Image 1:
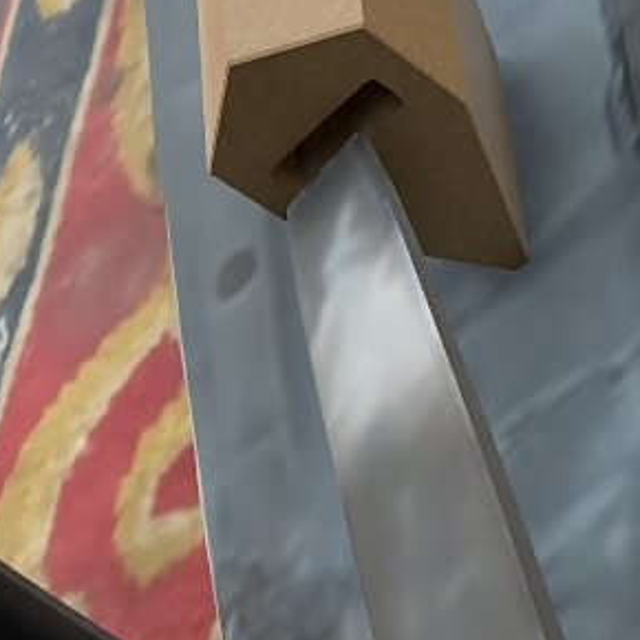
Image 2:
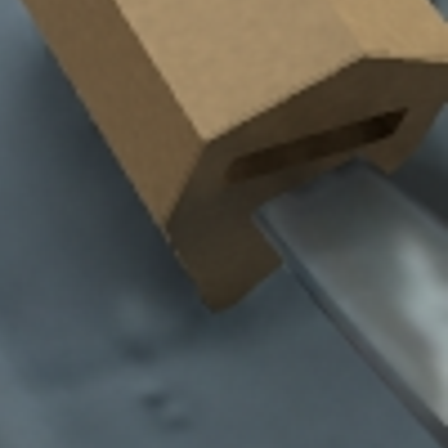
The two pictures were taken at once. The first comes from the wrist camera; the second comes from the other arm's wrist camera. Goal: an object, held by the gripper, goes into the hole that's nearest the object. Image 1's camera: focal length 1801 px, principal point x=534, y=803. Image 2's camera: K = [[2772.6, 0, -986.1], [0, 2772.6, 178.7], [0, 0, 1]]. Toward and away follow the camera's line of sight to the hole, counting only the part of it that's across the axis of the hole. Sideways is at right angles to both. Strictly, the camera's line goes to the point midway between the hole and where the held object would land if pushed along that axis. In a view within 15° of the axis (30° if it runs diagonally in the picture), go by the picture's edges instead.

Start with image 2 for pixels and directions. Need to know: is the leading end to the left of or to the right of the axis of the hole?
Left

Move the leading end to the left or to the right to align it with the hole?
Right

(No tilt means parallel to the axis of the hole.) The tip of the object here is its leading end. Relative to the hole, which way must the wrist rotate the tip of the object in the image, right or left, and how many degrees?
Right, 10 degrees

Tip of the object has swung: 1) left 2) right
1

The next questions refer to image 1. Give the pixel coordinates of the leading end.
x=326, y=173

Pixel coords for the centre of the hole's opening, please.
x=335, y=138

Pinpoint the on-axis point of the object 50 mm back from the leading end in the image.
x=397, y=414

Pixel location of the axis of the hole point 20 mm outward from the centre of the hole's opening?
x=347, y=247

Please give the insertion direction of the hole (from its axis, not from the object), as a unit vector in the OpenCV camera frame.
[-0.13, -0.88, 0.46]

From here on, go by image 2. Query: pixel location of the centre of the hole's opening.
x=313, y=147

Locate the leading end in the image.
x=305, y=184

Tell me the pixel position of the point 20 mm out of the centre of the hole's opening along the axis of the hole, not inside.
x=409, y=293

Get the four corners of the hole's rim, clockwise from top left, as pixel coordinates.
x=232, y=158, x=411, y=105, x=392, y=136, x=216, y=189

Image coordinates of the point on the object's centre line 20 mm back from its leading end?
x=434, y=317

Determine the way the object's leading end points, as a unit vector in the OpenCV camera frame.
[-0.44, -0.71, 0.54]

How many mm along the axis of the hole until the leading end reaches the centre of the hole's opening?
4 mm

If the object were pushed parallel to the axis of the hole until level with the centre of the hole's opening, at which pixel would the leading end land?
x=288, y=157

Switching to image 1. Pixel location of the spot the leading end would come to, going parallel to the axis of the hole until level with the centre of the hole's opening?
x=324, y=153

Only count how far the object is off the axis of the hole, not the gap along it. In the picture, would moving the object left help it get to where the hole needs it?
No

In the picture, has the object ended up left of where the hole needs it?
Yes
